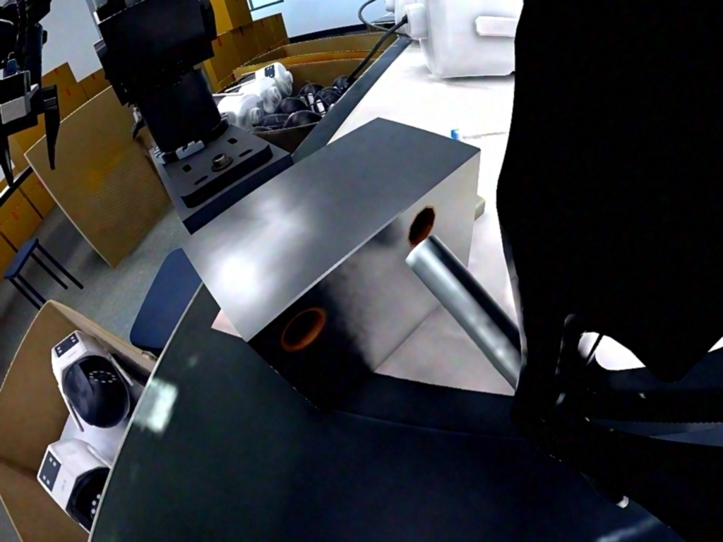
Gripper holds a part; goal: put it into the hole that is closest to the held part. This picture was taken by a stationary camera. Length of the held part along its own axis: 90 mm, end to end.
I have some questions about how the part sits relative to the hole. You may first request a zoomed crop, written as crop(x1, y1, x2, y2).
crop(270, 140, 560, 430)
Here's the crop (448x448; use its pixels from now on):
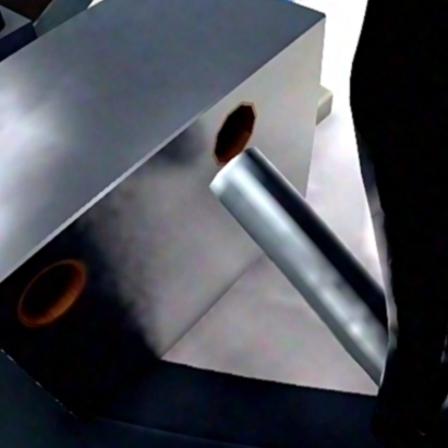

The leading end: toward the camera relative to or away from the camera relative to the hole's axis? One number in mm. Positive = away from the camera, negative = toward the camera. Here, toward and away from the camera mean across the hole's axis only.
-5.5

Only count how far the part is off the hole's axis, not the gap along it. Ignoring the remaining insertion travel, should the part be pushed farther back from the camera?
Yes.

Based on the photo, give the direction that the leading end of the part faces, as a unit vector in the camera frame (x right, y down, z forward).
[-0.61, -0.73, 0.30]

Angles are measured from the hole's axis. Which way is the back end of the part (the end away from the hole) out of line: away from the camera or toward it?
Away from the camera

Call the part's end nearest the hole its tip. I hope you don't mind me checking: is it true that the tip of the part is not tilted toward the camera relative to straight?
No

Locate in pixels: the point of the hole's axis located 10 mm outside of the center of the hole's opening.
[285, 161]

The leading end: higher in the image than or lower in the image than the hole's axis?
Lower

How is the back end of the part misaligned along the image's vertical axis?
Tilted down

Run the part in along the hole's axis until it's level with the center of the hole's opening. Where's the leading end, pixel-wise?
[206, 153]

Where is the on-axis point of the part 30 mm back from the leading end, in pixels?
[365, 320]

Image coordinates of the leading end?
[232, 168]
